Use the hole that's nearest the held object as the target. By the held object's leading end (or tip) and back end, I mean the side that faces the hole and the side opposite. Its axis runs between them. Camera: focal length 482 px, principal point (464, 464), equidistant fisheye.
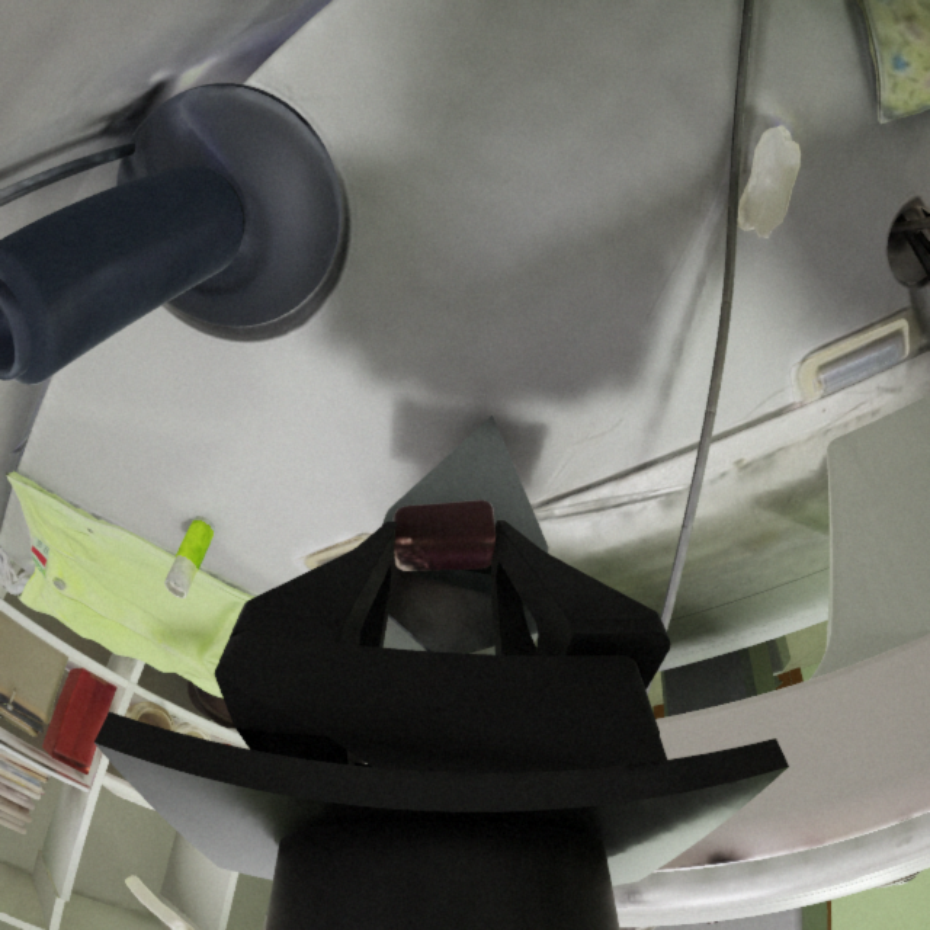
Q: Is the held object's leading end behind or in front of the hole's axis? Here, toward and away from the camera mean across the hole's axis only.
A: Behind
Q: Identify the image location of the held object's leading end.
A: (443, 553)
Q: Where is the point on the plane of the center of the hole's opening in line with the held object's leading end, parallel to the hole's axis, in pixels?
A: (441, 560)
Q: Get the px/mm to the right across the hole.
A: 2.9
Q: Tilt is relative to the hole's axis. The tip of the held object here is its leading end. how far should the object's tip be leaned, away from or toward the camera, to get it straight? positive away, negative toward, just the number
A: -10°
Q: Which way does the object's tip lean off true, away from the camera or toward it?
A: Away
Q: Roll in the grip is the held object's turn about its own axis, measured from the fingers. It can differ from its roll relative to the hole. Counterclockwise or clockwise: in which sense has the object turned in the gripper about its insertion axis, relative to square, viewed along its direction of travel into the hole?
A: Counterclockwise
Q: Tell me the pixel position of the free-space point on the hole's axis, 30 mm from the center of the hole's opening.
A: (474, 514)
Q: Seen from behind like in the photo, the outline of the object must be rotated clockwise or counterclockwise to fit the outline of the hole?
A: clockwise
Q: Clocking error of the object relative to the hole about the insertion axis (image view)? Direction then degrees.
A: CCW 13 deg
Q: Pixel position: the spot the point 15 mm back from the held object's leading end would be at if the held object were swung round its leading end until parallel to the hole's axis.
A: (449, 527)
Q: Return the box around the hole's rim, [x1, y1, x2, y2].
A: [406, 538, 510, 597]
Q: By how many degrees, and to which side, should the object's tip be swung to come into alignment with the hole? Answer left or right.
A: 9 degrees, left
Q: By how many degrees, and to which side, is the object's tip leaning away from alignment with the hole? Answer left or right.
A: 9 degrees, right
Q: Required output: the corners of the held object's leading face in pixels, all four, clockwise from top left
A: (398, 537), (487, 532), (490, 570), (397, 574)
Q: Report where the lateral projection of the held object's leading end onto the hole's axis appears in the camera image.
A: (462, 560)
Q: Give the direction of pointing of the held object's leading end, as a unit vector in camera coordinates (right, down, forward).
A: [0.03, 0.60, 0.80]
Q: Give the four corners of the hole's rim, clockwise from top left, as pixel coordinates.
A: (417, 538), (510, 559), (505, 597), (406, 575)
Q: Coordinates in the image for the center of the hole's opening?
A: (460, 567)
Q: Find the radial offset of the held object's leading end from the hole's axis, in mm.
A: 7 mm
